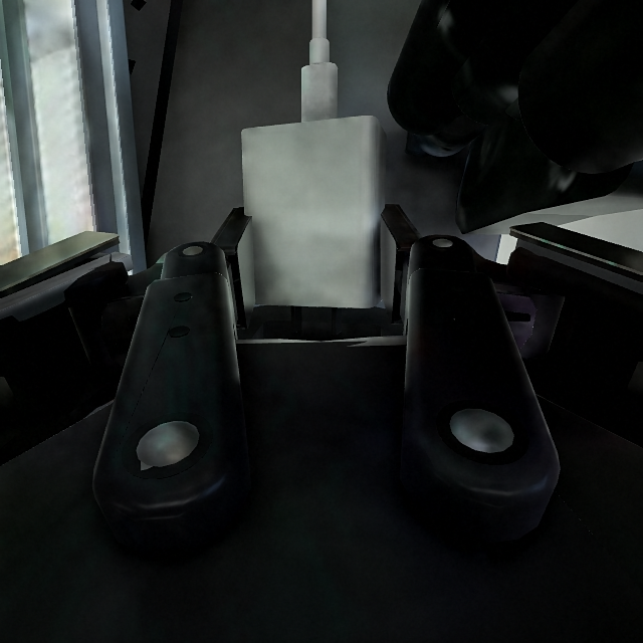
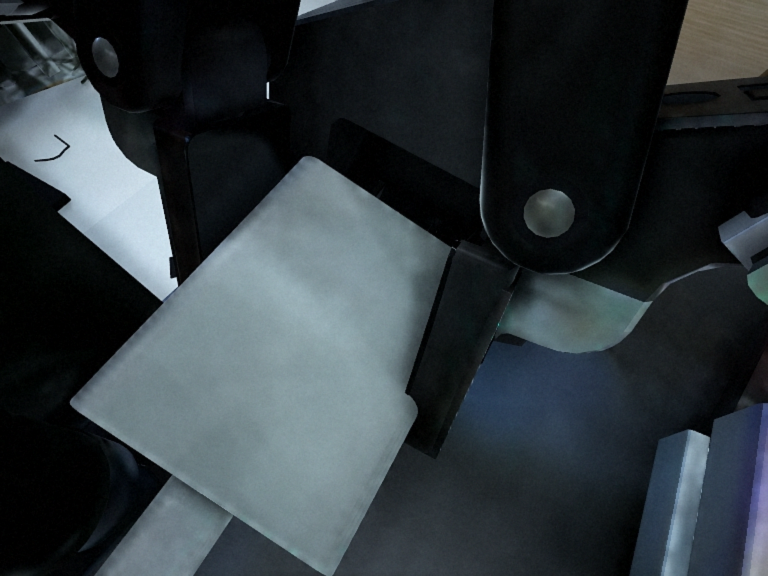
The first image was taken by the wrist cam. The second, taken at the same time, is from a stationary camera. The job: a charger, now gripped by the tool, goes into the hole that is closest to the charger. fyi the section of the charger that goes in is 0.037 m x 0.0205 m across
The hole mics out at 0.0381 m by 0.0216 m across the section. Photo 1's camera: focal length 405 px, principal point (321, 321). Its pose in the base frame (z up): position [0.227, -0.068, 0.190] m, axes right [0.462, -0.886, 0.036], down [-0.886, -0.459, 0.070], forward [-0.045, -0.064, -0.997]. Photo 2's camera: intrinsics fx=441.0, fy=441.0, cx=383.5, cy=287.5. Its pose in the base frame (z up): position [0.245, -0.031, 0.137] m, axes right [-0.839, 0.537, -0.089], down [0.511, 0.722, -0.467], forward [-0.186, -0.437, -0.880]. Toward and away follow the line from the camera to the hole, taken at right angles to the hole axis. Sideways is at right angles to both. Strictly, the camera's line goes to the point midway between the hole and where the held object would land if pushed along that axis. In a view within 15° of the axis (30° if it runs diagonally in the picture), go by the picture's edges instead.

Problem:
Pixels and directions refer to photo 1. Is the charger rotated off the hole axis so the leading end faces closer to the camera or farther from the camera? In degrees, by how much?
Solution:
12° closer
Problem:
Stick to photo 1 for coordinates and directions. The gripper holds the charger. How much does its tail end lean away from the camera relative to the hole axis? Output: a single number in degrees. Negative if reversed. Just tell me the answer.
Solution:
12
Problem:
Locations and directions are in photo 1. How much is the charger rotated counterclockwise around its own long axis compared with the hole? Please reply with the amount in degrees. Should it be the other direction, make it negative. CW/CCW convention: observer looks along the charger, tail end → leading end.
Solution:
-10
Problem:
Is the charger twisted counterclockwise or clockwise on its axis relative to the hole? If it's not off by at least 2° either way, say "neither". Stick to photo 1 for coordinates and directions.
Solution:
Clockwise
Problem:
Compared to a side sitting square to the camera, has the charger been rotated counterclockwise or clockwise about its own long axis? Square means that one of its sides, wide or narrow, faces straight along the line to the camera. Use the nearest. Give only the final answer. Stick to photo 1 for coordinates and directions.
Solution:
Clockwise
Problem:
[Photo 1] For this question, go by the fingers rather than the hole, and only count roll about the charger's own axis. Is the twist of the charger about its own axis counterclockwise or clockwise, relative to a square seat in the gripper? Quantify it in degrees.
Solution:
18° clockwise
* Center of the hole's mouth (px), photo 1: (317, 335)
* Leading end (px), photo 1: (316, 332)
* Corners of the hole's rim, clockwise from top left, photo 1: (265, 319), (381, 324), (381, 354), (245, 347)
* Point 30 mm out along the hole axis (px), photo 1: (316, 234)
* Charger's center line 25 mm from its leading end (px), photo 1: (315, 247)
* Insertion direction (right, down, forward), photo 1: [0.01, 0.93, 0.36]
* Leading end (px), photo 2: (407, 208)
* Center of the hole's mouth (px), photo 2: (407, 206)
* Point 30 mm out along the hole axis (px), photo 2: (317, 307)
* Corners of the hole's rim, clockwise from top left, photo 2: (332, 111), (522, 211), (474, 289), (320, 201)
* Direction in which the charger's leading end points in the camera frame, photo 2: [0.49, -0.74, 0.45]
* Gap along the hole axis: 1 mm
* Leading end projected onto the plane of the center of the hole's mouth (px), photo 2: (409, 205)
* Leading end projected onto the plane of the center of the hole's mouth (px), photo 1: (316, 335)
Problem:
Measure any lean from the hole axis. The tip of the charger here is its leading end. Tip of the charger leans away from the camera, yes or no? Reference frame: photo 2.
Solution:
No
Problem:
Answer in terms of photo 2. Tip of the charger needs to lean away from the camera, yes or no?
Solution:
Yes
